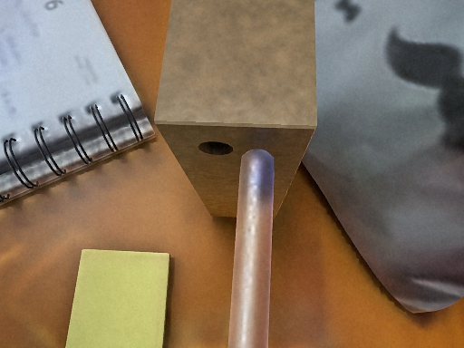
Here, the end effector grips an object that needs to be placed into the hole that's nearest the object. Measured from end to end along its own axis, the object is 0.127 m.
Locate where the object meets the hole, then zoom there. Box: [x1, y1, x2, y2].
[140, 100, 360, 320]
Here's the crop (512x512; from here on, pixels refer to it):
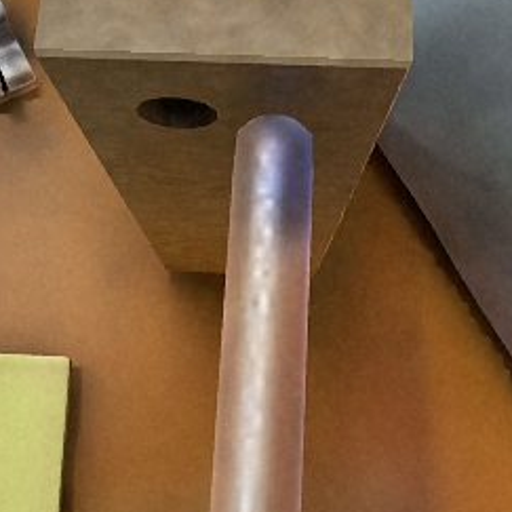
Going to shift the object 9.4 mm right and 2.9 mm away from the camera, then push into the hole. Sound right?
Not yet. That move goes the wrong way. Move the object 9.4 mm left and 2.9 mm away from the camera. Then guide it straight in.
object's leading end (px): (275, 123)
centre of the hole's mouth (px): (176, 113)
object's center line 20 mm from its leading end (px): (263, 342)
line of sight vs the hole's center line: 68°
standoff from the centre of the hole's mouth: 1.5 mm
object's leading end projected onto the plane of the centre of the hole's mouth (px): (275, 108)
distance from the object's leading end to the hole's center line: 9.8 mm
